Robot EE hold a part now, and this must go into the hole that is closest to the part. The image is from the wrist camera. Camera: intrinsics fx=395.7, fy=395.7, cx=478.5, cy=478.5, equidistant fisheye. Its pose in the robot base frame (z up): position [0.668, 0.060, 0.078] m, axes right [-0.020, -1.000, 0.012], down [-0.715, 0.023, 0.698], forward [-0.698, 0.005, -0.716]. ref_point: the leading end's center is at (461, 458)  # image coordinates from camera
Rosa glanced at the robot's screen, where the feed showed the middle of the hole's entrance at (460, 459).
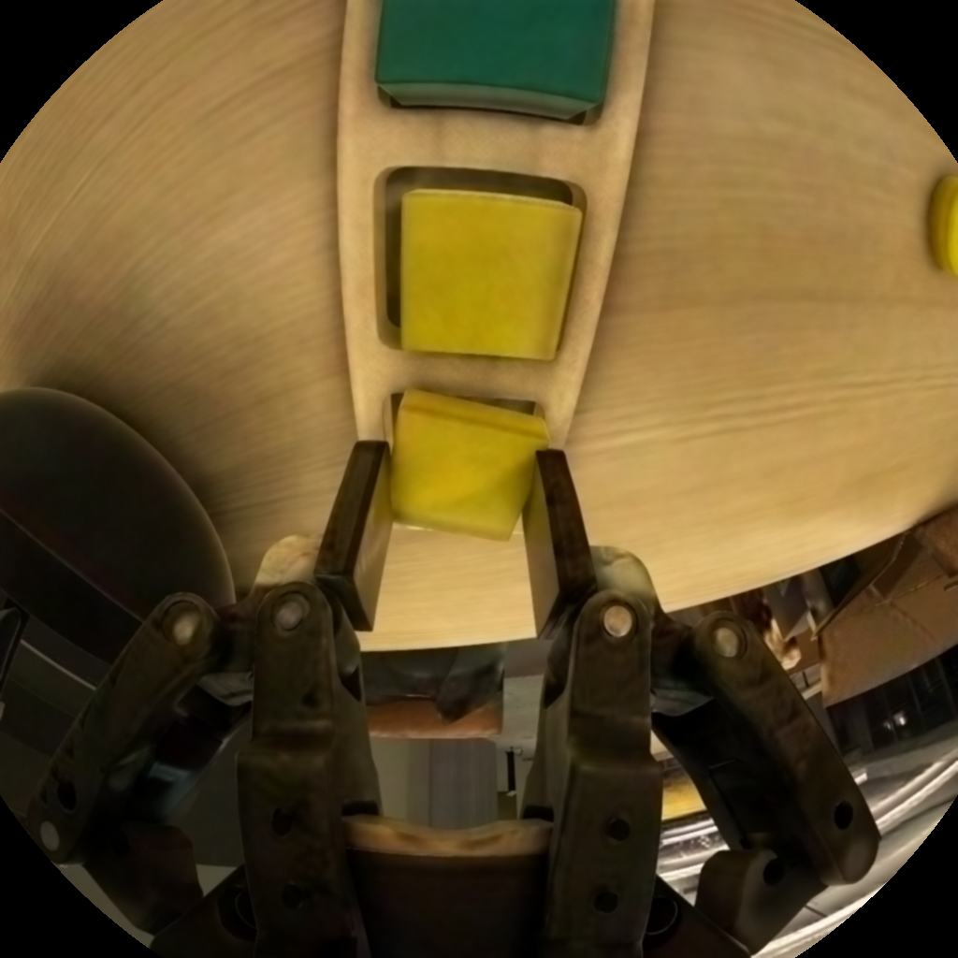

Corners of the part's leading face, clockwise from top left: (406, 386), (544, 416), (506, 516), (389, 494)
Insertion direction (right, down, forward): [-0.01, -0.70, 0.72]
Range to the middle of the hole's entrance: 10.5 cm
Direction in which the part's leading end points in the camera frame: [-0.01, -0.60, 0.80]
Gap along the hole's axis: 5.0 mm
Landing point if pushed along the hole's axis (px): (461, 445)
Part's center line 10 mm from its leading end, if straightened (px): (460, 486)

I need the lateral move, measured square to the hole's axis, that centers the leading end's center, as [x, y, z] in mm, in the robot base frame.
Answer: [-4.8, 0.7, 0.0]

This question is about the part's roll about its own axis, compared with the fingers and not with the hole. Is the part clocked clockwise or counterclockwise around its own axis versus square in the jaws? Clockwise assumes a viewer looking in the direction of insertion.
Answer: Clockwise

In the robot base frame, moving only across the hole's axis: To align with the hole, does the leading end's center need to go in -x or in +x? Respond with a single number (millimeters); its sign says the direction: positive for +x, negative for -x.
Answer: -4.8

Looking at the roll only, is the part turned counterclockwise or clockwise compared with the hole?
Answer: Clockwise

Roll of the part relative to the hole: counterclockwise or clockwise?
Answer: Clockwise

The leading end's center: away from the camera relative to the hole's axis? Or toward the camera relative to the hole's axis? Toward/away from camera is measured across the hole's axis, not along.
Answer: Toward

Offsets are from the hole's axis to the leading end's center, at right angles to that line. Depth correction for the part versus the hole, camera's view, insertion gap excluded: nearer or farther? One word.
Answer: farther

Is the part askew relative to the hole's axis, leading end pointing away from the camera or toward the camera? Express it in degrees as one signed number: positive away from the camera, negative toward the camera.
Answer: 7
